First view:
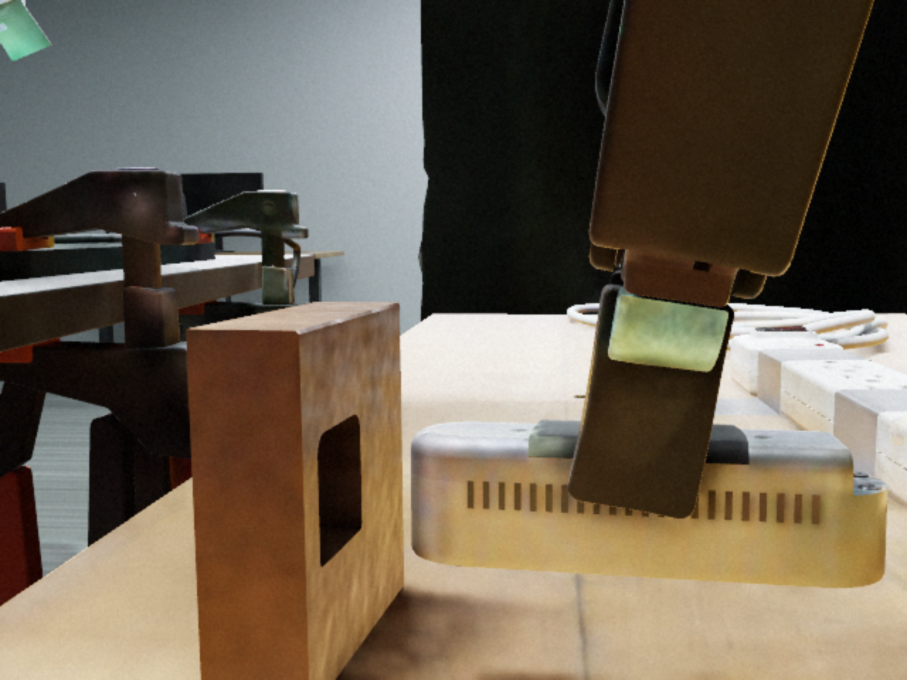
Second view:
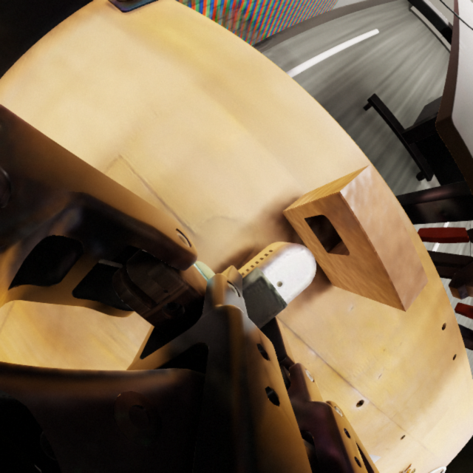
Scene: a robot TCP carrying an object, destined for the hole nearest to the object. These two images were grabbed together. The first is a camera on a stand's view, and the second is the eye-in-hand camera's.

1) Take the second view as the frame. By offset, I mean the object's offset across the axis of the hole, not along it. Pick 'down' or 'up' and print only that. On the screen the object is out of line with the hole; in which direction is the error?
up
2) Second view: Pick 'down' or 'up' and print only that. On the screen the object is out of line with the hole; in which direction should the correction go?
down
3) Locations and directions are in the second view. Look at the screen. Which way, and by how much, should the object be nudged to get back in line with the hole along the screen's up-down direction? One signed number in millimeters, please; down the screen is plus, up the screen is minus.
+2.0 mm
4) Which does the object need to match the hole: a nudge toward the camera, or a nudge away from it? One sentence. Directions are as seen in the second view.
It needs a nudge away from the camera.
